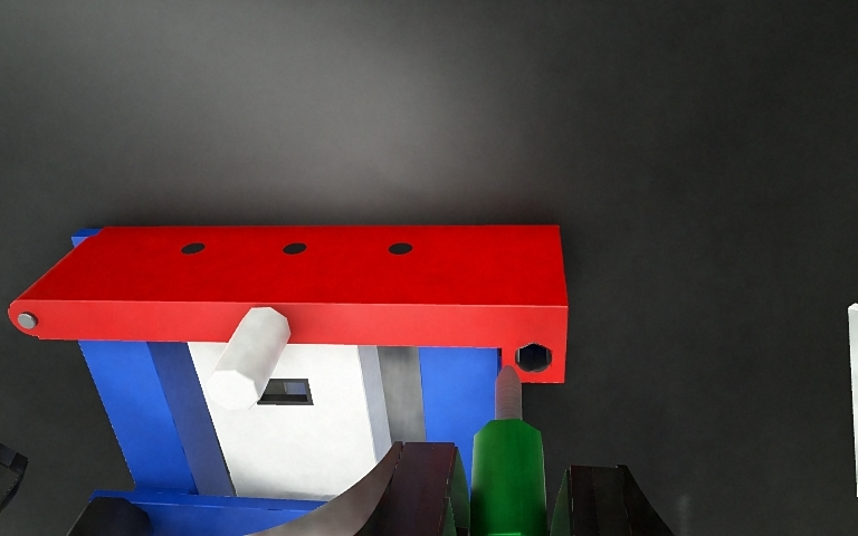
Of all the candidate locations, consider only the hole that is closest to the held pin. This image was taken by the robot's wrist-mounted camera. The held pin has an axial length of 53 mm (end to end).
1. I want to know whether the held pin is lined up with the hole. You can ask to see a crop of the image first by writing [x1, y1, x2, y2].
[420, 280, 600, 460]
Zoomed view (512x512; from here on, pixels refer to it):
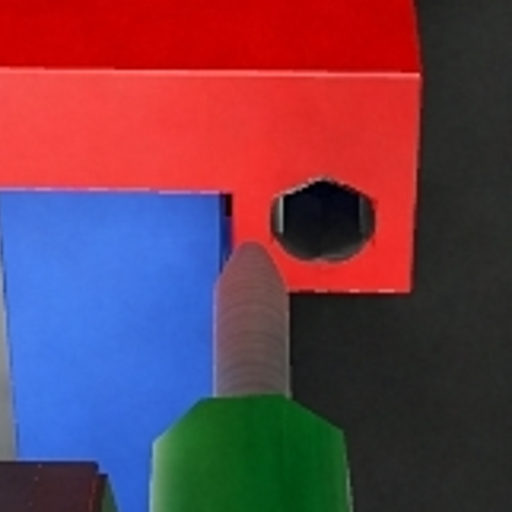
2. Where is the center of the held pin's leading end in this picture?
(251, 251)
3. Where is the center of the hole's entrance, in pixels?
(322, 223)
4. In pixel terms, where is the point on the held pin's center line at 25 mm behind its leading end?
(251, 467)
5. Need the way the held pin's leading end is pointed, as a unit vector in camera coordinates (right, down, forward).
[0.10, -0.51, 0.85]
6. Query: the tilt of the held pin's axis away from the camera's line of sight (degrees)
39 degrees
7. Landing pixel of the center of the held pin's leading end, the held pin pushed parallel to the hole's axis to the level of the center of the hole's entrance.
(251, 196)
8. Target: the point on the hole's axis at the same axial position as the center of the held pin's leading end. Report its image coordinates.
(324, 279)
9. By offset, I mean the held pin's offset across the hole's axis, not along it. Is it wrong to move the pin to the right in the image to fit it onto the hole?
No
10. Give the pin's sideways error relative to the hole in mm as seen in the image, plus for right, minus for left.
-6 mm
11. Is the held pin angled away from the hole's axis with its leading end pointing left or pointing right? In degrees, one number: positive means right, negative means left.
-1
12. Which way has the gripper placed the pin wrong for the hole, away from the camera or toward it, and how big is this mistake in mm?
Toward the camera, 3 mm.
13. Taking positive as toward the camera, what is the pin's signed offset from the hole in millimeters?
+3 mm
